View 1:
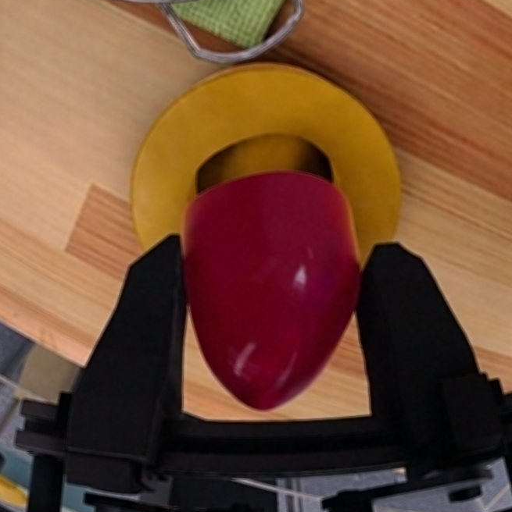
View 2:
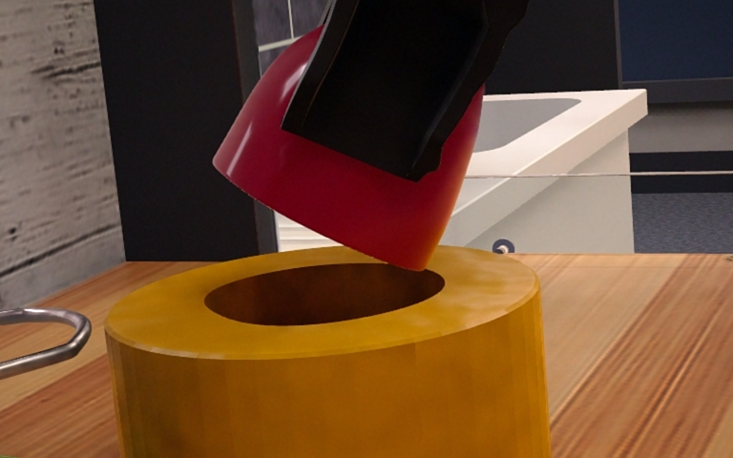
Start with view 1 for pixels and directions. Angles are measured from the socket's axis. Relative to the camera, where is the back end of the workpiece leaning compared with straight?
Away from the camera
